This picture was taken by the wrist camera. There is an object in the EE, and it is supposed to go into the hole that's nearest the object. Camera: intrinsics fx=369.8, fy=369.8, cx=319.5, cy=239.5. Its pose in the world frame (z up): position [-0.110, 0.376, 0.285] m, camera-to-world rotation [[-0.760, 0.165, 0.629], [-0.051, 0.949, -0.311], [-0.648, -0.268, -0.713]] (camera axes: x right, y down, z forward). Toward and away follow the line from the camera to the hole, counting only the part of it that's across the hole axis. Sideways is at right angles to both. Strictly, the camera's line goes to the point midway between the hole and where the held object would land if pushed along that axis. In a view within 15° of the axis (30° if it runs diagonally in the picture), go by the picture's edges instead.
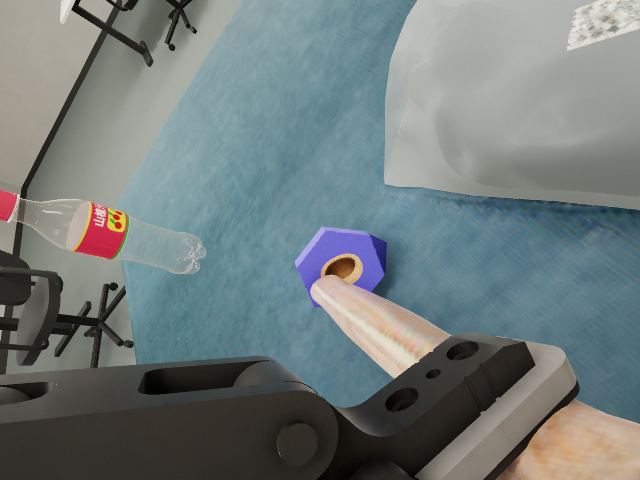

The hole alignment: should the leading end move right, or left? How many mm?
18.1 mm right

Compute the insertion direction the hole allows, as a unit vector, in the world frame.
[0.69, -0.51, -0.51]

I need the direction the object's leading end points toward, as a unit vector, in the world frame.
[0.74, -0.30, -0.60]

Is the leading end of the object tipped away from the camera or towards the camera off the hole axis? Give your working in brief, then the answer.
If it were straight, the object would be seen about 24° from end-on
It's seen about 12° from end-on
Its tail end leans 24 - 12 = 12° towards the camera, so its leading end points away from the camera
Answer: Away

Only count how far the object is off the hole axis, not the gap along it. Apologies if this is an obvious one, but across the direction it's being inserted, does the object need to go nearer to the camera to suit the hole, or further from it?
nearer

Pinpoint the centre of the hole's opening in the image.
(341, 271)

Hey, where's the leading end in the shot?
(326, 288)

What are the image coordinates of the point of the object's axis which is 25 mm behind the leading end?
(332, 293)

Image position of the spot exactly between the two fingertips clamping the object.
(532, 425)

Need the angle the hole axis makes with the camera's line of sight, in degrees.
23

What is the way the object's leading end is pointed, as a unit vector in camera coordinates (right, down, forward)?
[-0.16, 0.00, 0.99]

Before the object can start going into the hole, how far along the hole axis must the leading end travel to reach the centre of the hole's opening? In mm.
4.1 mm

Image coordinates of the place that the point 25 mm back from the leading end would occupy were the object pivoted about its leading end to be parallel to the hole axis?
(332, 300)

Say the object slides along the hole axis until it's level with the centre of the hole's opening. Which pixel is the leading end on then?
(325, 287)
